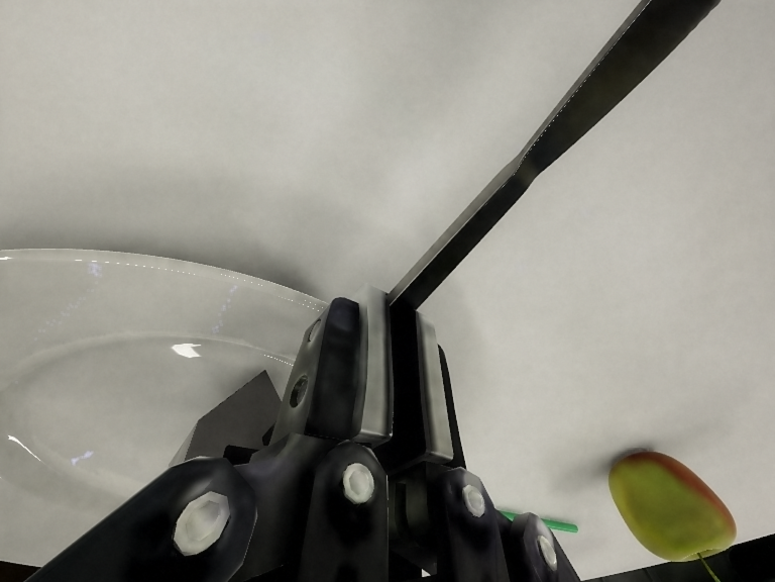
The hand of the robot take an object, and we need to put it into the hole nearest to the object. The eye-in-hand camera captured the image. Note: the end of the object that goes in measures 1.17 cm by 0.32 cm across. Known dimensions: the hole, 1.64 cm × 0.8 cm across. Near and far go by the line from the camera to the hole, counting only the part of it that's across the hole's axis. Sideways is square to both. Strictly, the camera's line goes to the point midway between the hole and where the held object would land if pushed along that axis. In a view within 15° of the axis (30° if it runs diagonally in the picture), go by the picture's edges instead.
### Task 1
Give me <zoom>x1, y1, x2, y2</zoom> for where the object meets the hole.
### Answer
<zoom>170, 350, 330, 510</zoom>
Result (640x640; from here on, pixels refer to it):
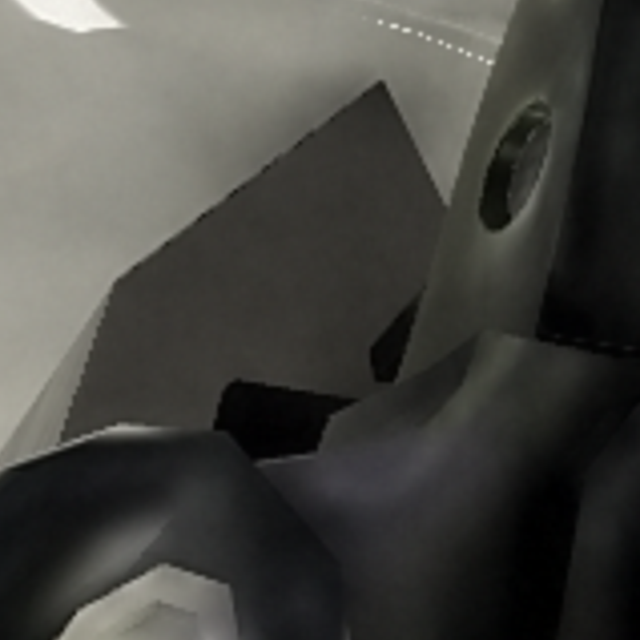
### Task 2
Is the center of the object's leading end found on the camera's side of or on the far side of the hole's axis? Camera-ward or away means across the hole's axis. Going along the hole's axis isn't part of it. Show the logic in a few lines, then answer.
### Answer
Leading end at [426, 357], hole at [313, 440]
Gap along the axis ≈ 4.2 mm
Pushed straight in, it lands at [405, 380]
Its miss has a component of 107.4 px away from the camera
Scale that way ≈ 11.54 px/mm
Offset = 107.4 / 11.54 = 9.3 mm
Final answer: Far side
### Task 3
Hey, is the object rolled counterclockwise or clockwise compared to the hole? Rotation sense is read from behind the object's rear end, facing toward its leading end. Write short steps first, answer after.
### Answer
Across its leading end, its midline runs from [422, 340] to [430, 374]
Matched to the hole, that would run from [428, 340] to [424, 374]
So it's rolled about 22° counterclockwise
Final answer: Counterclockwise
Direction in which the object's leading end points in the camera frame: [-0.59, 0.69, 0.43]
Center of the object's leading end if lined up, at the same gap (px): [334, 416]
